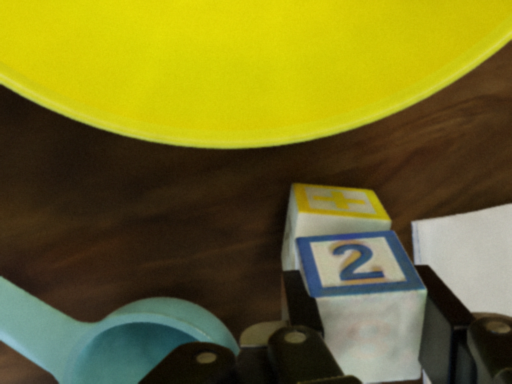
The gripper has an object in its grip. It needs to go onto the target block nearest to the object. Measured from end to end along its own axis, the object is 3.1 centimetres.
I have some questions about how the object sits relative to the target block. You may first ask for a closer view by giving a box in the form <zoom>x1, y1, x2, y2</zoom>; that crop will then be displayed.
<zoom>262, 134, 512, 384</zoom>
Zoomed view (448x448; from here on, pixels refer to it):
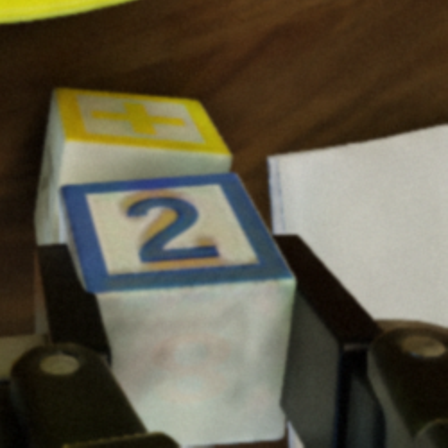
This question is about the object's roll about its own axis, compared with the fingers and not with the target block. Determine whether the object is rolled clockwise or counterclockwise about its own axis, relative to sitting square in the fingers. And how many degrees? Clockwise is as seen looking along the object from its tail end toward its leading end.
counterclockwise, 3°
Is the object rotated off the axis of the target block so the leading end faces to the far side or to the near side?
near side
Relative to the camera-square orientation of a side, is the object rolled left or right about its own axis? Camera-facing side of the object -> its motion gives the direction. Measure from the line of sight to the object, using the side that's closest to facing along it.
right
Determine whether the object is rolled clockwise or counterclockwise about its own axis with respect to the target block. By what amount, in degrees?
counterclockwise, 10°
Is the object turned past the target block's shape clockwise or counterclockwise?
counterclockwise
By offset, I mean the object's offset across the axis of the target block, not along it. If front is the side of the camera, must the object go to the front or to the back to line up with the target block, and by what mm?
To the front, 2.3 mm.
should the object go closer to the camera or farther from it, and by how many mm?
closer to the camera, 2.3 mm
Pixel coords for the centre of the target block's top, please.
[135, 224]
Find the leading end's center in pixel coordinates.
[147, 252]
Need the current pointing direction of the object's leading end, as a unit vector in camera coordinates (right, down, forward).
[-0.05, -0.44, 0.90]
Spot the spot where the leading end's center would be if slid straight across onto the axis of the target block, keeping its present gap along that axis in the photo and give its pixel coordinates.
[141, 241]
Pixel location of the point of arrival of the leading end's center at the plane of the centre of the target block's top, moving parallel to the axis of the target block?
[141, 234]
